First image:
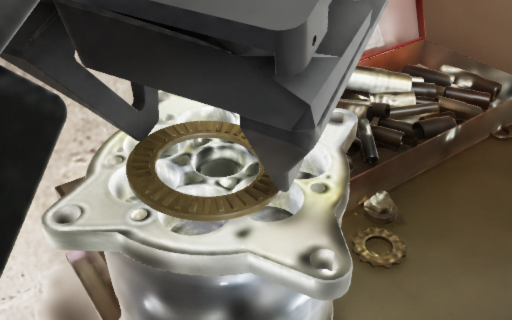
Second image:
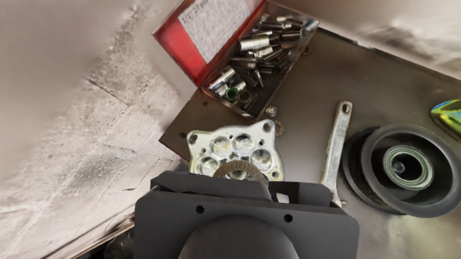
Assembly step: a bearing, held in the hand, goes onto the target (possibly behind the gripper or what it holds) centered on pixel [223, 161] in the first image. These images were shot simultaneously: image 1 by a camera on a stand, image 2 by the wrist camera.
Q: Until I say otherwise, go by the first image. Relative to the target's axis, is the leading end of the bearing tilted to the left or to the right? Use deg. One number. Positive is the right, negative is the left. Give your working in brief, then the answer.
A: Leading end at (207, 166)
10 mm back along its center line: (208, 146)
If it were straight, that would be at (206, 146)
The difference has a component of 1.6 px to the right
At about 2.49 px/mm, that's 1.6 / 2.49 = 0.6 mm
Its back end leans asin(0.6 / 10) = 3° that way, so its leading end points to the left
Final answer: -3

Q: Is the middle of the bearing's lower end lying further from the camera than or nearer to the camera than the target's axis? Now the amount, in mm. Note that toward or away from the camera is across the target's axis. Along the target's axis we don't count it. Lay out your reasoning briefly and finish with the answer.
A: Leading end at (207, 166), target at (223, 161)
Gap along the axis ≈ 11.6 mm
Pushed straight on, it lands at (209, 188)
Its miss has a component of 26.5 px nearer to the camera
Scale that way ≈ 1.36 px/mm
Offset = 26.5 / 1.36 = 19.5 mm
Final answer: 19.5 mm nearer

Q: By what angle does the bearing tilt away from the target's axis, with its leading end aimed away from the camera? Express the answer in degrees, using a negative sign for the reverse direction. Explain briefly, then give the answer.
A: If it were straight, the bearing would be seen about 54° from end-on
It's seen about 53° from end-on
Its back end leans 54 - 53 = 1° nearer to the camera, so its leading end points further from the camera
Final answer: 1

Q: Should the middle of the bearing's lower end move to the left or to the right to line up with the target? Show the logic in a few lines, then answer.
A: Leading end at (207, 166), target at (223, 161)
Gap along the axis ≈ 11.6 mm
Pushed straight on, it lands at (209, 188)
Its miss has a component of 16.1 px to the left
Scale that way ≈ 2.26 px/mm
Offset = 16.1 / 2.26 = 7.1 mm
Final answer: Right
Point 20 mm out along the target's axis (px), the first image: (222, 124)
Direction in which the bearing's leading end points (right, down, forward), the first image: [-0.06, 0.81, 0.59]
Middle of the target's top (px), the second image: (236, 171)
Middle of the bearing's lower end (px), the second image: (238, 190)
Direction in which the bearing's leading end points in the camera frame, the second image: [0.04, 0.27, 0.96]
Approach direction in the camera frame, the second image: [0.10, 0.25, 0.96]
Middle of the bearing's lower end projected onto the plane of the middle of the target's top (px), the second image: (238, 188)

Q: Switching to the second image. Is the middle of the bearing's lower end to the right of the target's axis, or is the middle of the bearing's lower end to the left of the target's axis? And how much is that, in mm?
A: 2.2 mm right
